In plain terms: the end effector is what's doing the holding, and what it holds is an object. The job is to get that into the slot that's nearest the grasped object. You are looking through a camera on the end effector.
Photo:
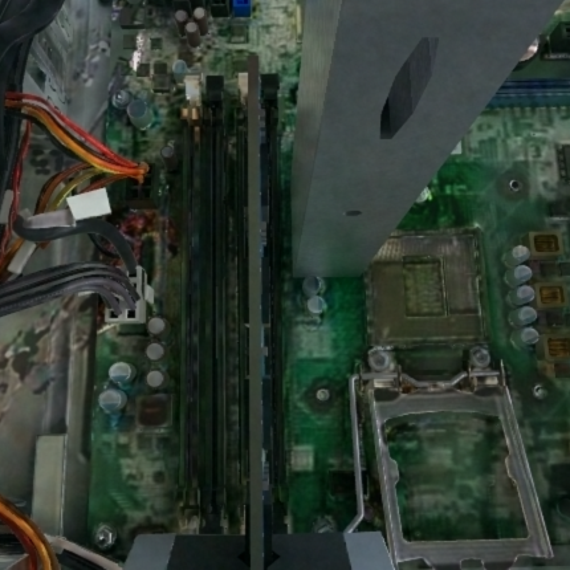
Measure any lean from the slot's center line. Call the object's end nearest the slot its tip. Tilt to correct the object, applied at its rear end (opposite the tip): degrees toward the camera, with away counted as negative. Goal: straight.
4°
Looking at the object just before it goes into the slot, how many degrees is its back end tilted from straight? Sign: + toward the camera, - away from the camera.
-4°
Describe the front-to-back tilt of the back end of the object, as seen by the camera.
Leaning away from the camera
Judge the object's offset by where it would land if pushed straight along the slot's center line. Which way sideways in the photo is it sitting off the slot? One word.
left
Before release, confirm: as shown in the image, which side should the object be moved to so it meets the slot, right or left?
Right
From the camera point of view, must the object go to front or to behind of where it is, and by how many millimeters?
To behind, 3.4 mm
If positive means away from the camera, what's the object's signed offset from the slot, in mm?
-3.4 mm
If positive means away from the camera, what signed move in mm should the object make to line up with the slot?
+3.4 mm
